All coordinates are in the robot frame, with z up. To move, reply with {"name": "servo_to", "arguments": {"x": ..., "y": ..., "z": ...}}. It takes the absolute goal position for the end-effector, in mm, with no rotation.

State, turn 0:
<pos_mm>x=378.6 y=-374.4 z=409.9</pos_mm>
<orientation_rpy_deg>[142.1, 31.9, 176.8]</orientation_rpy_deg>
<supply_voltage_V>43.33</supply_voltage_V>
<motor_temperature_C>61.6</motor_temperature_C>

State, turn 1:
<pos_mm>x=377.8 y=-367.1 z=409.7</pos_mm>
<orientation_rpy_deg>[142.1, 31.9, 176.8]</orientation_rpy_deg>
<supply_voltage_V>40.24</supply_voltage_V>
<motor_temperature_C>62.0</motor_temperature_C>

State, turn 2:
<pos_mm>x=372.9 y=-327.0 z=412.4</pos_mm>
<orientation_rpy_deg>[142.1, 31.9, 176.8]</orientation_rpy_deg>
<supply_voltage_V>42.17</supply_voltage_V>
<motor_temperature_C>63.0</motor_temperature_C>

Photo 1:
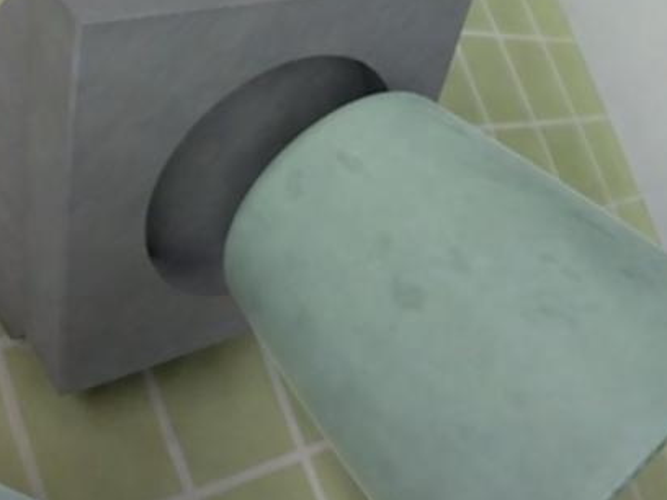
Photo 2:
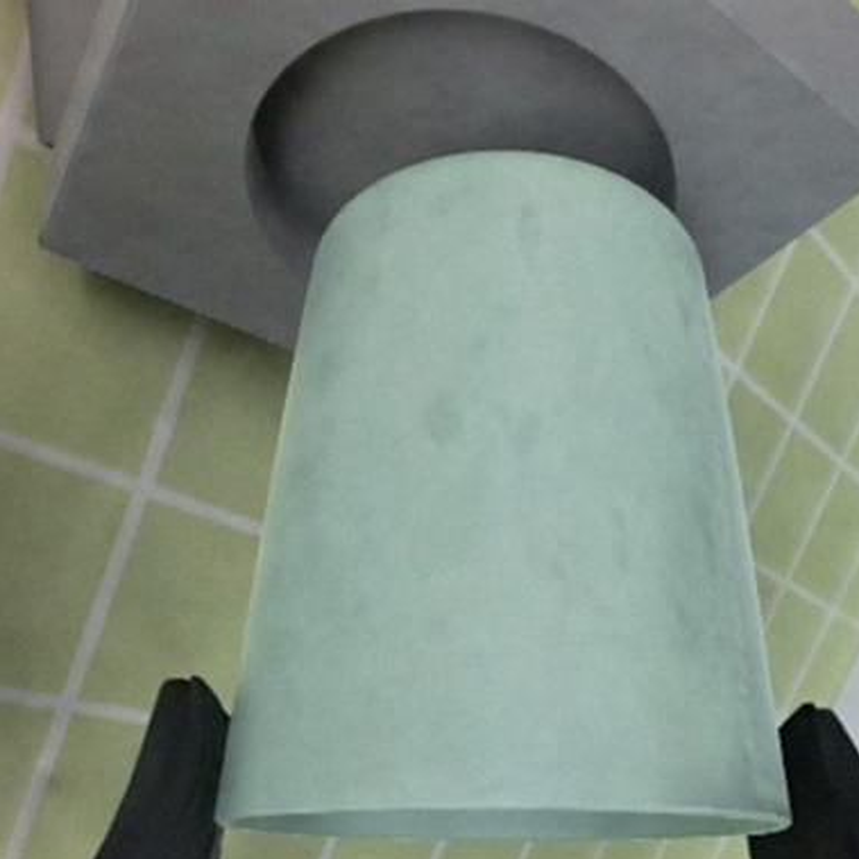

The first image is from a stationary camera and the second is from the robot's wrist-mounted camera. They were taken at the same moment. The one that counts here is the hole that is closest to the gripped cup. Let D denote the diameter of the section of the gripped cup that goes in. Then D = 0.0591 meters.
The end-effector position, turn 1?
x=377.8 y=-367.1 z=409.7
